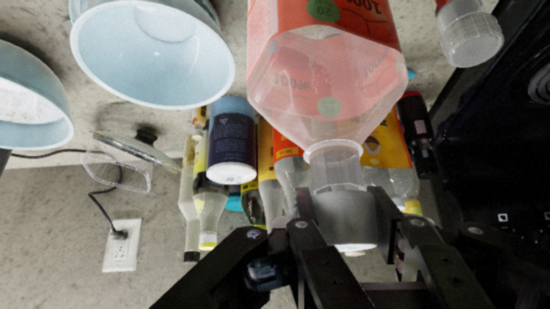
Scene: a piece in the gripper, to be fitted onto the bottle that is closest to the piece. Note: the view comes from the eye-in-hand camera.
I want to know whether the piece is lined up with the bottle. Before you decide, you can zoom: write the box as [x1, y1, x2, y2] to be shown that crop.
[290, 150, 420, 280]
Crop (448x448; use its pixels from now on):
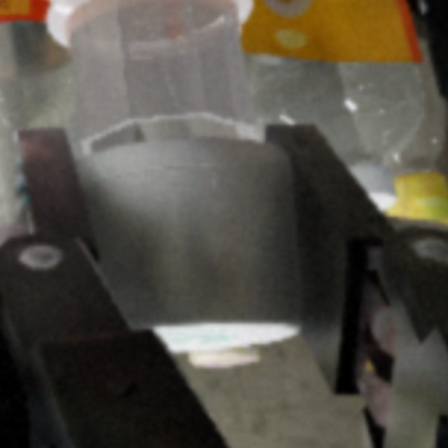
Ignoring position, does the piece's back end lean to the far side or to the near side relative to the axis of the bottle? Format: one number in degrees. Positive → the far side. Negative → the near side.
3
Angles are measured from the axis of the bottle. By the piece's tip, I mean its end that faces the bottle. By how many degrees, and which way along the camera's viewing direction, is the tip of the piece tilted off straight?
3° toward the camera
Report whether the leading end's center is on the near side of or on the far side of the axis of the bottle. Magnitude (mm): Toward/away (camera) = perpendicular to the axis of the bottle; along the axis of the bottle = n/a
near side, 6 mm
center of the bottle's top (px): (166, 146)
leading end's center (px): (173, 169)
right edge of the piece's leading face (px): (290, 158)
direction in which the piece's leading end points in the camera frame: [-0.03, -0.92, 0.39]
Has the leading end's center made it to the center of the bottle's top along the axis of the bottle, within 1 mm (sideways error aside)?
no
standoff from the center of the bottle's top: 6 mm
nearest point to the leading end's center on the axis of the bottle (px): (170, 182)
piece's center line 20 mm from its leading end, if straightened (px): (191, 311)
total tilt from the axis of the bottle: 3 deg
